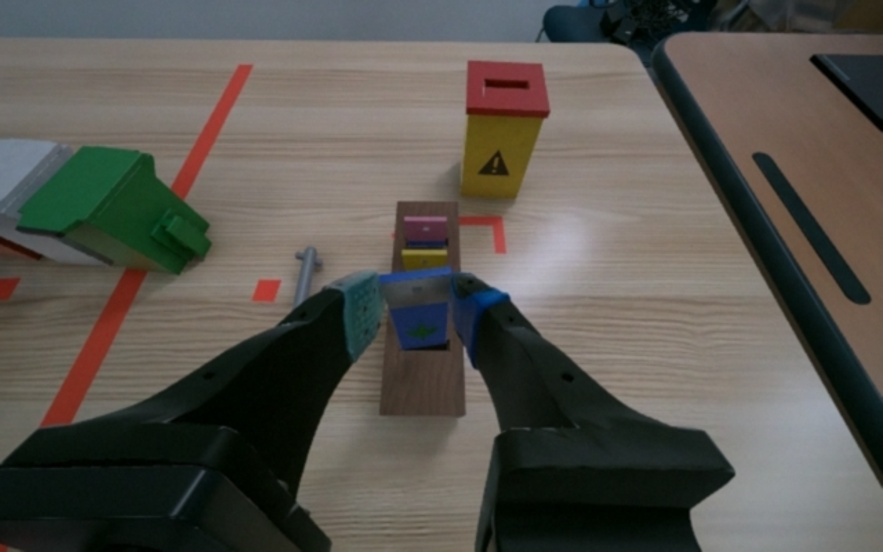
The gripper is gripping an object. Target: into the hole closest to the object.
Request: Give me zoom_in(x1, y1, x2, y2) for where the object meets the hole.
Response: zoom_in(340, 240, 480, 380)
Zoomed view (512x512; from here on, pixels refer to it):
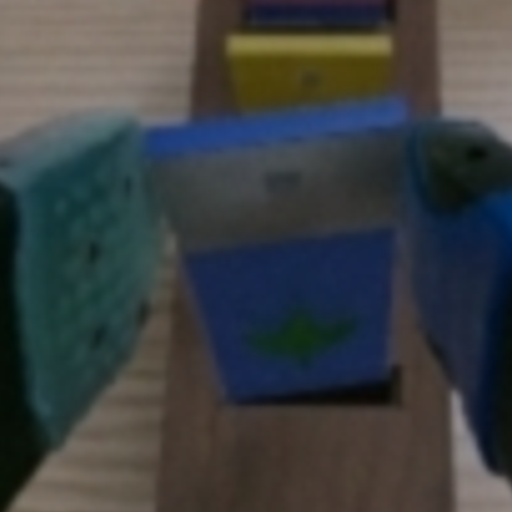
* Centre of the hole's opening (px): (308, 387)
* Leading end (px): (306, 381)
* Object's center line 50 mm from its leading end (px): (290, 241)
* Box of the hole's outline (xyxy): [217, 367, 398, 408]
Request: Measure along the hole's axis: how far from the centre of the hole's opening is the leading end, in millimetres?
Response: Can't tell exactly when looking along the axis: about 0 to 9 mm. A side view would settle it.
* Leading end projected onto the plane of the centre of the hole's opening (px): (307, 386)
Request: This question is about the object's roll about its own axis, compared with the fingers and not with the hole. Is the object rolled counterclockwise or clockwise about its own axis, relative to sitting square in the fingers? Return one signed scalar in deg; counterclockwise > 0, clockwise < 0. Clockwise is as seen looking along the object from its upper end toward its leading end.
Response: 8.4
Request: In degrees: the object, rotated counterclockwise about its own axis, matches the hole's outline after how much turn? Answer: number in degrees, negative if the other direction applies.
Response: -8.5
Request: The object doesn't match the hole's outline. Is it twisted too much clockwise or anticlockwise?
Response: anticlockwise
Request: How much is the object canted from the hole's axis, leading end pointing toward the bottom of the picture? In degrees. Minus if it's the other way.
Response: 4.6
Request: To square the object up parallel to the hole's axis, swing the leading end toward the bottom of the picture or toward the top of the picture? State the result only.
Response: Up
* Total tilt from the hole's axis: 4.6°
